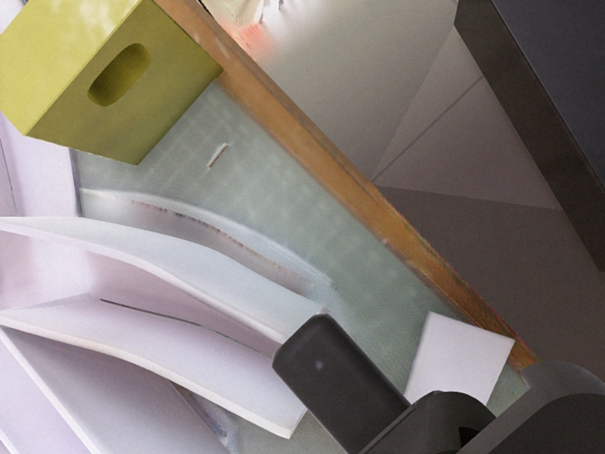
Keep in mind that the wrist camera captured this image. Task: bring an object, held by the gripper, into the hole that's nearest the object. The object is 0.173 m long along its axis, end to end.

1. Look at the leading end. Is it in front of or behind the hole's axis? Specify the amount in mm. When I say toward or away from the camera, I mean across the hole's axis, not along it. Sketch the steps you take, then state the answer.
Leading end at [294, 334], hole at [120, 75]
Gap along the axis ≈ 106.0 mm
Pushed straight in, it lands at [82, 105]
Its miss has a component of 2.1 px toward the viewer
Scale that way ≈ 1.81 px/mm
Offset = 2.1 / 1.81 = 1.2 mm
So: in front, 1.2 mm
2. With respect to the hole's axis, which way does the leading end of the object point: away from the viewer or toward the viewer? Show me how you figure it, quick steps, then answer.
If it were straight, the object would be seen about 90° from end-on
It's seen about 86° from end-on
Its back end leans 90 - 86 = 4° toward the viewer, so its leading end points away from the viewer
So: away
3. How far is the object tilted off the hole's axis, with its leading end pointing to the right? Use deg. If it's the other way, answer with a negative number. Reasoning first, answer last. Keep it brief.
Leading end at [294, 334]
30 mm back along its center line: [362, 409]
If it were straight, that would be at [363, 407]
The difference has a component of 1.3 px to the left
At about 3.38 px/mm, that's 1.3 / 3.38 = 0.4 mm
Its back end leans asin(0.4 / 30) = 1° that way, so its leading end points to the right
So: 1
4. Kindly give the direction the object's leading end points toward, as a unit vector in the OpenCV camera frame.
[-0.68, -0.70, 0.22]
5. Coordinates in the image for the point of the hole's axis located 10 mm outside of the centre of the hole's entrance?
[139, 95]
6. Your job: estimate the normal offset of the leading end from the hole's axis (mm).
16.7 mm
